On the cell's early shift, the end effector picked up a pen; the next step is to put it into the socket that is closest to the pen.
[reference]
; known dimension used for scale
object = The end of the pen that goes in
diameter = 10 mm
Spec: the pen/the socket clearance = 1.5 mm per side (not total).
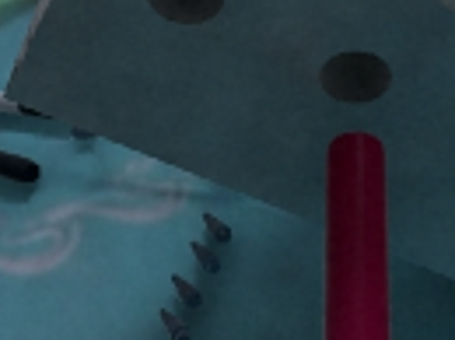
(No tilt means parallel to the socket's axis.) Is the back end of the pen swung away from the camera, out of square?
Yes

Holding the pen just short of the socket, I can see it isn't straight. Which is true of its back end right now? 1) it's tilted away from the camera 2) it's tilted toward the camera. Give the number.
1

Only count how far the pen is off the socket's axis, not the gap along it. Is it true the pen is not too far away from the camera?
No

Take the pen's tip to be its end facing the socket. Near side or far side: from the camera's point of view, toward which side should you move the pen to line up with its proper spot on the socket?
Near side

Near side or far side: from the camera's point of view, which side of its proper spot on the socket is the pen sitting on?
Far side
